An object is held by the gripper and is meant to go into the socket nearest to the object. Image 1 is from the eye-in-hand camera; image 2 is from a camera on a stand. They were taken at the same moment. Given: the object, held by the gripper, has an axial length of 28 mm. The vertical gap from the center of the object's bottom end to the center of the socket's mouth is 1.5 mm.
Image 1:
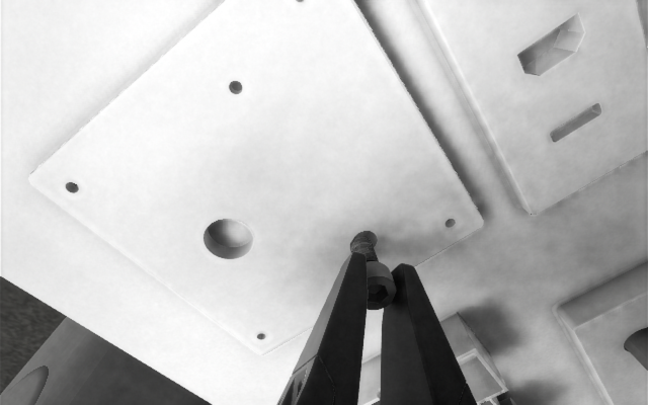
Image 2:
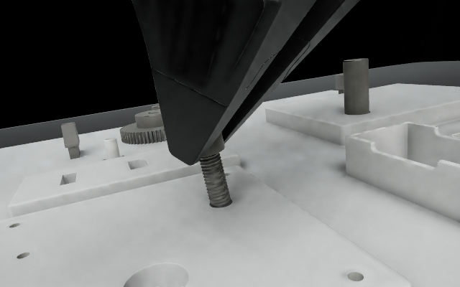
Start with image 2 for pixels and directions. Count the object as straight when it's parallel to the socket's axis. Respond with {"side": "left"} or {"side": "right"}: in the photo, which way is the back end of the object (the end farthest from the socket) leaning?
{"side": "left"}
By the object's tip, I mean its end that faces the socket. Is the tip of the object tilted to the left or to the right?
The tip is tilted to the right.
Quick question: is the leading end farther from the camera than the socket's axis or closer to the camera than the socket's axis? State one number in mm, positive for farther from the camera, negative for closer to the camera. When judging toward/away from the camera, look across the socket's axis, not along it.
-2.0
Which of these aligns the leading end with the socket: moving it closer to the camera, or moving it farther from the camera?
farther
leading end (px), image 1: (360, 245)
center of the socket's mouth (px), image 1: (365, 241)
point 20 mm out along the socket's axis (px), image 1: (376, 277)
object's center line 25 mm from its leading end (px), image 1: (373, 287)
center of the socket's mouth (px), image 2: (220, 202)
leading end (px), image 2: (220, 201)
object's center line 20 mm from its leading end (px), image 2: (208, 152)
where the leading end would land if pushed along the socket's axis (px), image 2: (220, 204)
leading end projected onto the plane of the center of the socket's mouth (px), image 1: (360, 242)
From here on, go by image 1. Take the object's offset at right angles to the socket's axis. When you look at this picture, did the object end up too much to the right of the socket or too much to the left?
left
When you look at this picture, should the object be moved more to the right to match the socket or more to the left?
right
